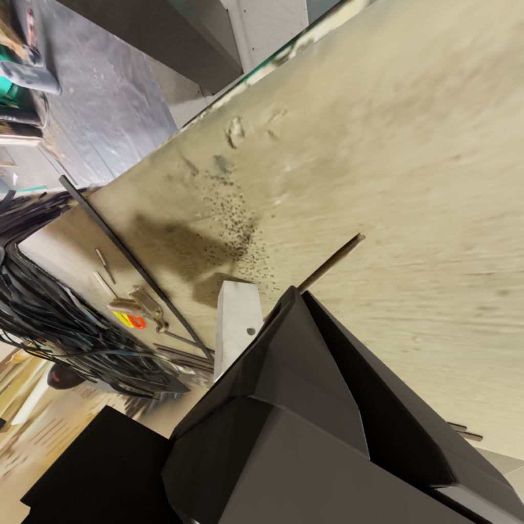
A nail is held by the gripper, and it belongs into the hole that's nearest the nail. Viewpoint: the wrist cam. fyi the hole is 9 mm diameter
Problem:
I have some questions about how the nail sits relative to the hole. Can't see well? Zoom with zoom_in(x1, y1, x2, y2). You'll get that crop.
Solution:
zoom_in(210, 270, 310, 370)
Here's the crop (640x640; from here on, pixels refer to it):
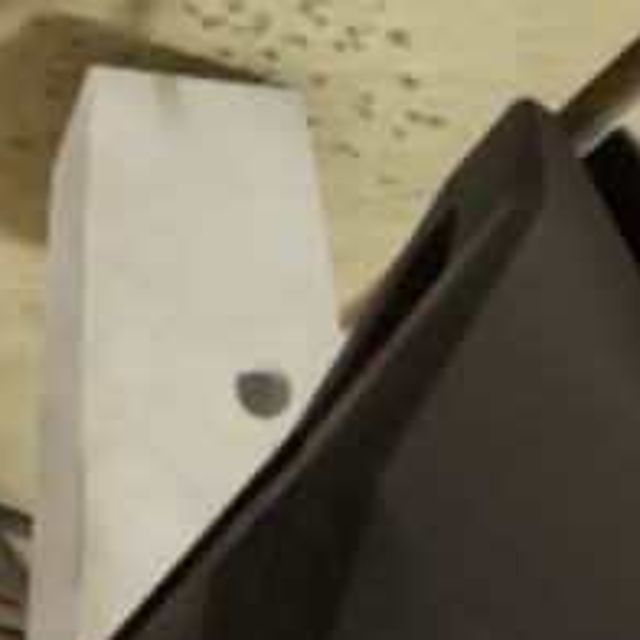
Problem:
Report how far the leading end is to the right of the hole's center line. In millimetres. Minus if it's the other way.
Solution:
1.5
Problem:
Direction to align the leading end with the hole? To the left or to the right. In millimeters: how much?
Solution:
1.5 mm left
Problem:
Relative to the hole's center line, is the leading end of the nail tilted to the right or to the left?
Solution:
Left
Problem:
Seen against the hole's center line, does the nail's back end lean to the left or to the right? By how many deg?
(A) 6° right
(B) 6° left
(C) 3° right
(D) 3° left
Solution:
C
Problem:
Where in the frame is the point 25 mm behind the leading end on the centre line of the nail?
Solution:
[448, 240]
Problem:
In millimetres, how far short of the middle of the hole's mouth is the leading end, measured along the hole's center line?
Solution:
31.5 mm
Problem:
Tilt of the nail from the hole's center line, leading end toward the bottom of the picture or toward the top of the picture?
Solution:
Up
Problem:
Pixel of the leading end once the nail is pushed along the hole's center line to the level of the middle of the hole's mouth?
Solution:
[271, 417]
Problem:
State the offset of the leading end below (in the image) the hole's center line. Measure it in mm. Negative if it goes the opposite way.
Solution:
4.2
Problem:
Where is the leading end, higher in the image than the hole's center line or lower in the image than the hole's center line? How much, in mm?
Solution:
4.2 mm lower
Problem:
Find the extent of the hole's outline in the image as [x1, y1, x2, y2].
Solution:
[235, 358, 291, 419]
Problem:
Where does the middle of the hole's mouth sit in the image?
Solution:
[263, 388]
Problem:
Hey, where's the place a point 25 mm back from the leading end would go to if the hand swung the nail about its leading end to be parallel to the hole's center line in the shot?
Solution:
[439, 226]
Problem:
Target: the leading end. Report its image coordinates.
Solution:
[353, 324]
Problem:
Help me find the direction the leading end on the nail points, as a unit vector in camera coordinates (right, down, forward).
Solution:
[-0.42, 0.63, 0.65]
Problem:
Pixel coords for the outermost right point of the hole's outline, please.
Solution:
[291, 393]
